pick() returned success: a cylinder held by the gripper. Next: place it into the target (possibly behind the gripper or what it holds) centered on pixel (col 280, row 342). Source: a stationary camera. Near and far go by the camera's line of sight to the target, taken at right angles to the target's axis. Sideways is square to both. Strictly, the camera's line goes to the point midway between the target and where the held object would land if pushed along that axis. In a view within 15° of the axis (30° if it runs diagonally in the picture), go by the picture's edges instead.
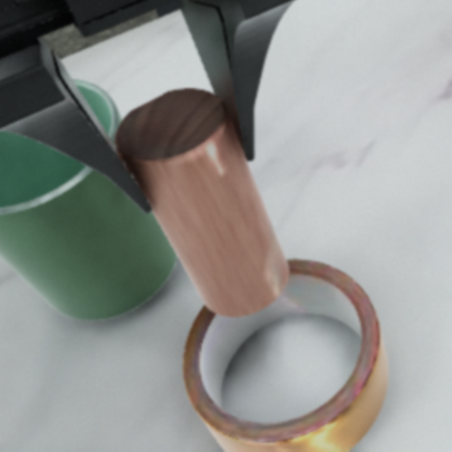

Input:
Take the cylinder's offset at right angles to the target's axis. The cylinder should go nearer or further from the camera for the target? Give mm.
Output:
Nearer, 30.6 mm.
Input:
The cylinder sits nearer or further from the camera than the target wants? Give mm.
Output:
Further, 30.6 mm.
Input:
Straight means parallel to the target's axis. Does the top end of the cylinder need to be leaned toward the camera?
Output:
Yes
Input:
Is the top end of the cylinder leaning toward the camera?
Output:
No
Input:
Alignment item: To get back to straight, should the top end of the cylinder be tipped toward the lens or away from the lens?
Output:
The top end should be tipped 4° toward the lens.
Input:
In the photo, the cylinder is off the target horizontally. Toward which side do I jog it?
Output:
The right side
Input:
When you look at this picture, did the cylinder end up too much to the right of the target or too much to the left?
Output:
left
